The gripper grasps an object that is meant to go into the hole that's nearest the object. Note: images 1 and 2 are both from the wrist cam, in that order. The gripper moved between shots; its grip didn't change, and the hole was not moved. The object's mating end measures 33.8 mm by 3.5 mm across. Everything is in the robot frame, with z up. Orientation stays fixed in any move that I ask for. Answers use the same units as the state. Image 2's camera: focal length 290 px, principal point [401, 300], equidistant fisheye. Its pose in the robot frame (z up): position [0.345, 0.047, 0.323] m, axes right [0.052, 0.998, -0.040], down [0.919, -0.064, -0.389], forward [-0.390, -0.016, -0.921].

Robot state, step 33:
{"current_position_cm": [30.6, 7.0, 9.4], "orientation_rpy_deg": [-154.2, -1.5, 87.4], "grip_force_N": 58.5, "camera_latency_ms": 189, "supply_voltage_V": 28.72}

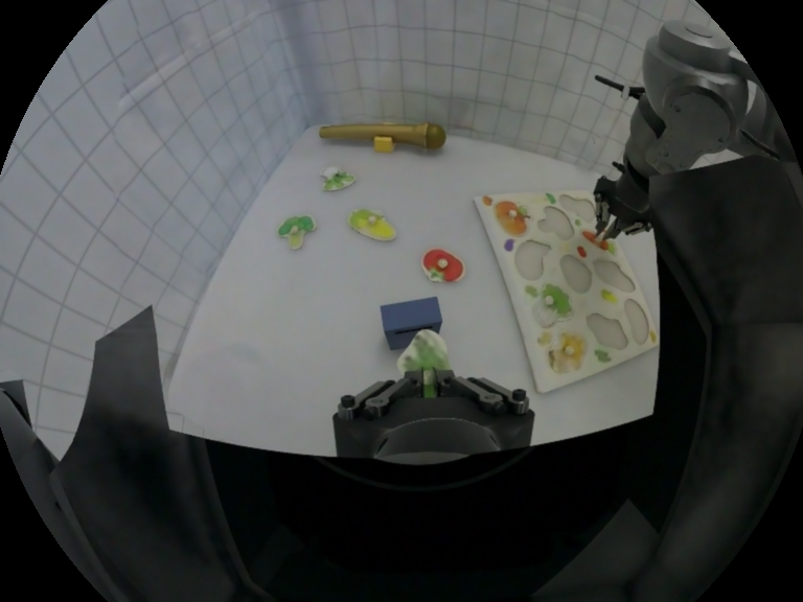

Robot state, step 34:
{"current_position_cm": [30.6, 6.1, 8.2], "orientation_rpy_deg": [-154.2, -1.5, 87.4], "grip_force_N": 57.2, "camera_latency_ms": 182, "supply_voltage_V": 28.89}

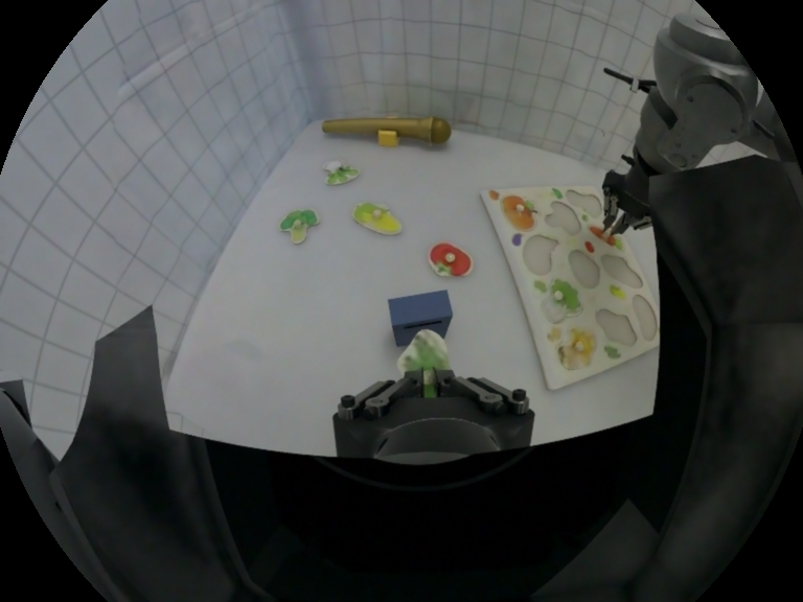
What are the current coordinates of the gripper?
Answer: [30.6, 6.1, 8.2]
